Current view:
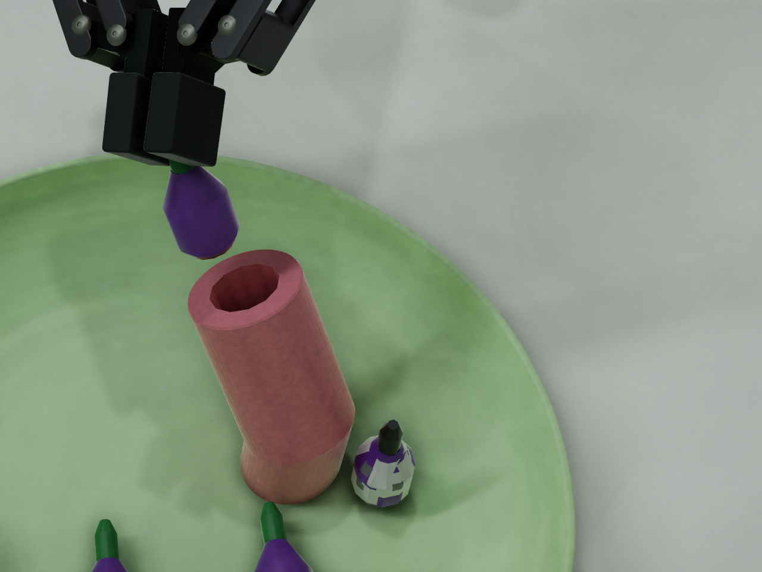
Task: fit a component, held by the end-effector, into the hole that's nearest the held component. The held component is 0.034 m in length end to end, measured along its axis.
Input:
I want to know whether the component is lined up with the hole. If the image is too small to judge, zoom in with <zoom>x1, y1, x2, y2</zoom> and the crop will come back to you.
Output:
<zoom>80, 80, 330, 330</zoom>
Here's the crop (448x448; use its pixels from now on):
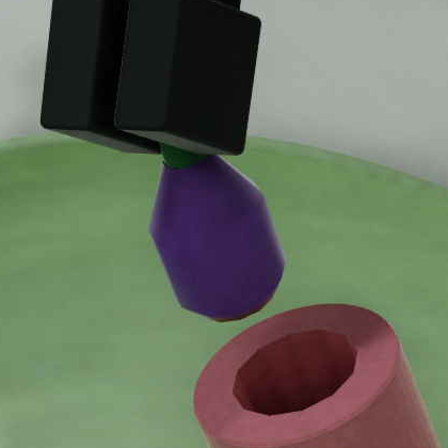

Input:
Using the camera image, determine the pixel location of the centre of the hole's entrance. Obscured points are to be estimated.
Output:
(294, 371)

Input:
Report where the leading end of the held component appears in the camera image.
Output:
(236, 297)

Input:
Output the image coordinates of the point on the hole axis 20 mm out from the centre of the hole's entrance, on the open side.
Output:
(247, 254)

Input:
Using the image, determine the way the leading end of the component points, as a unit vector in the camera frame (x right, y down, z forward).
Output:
[0.24, 0.77, 0.59]

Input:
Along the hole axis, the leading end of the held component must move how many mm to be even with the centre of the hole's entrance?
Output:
13.0 mm

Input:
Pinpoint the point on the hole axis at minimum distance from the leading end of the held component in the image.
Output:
(264, 296)

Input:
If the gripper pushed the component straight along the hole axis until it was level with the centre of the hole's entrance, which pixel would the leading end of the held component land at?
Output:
(267, 372)

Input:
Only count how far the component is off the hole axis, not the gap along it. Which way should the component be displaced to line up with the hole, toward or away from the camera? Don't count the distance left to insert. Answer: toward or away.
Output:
toward

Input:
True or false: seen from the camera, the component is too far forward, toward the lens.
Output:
False

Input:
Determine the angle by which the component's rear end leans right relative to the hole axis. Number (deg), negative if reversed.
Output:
+2

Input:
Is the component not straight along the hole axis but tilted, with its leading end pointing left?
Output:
Yes
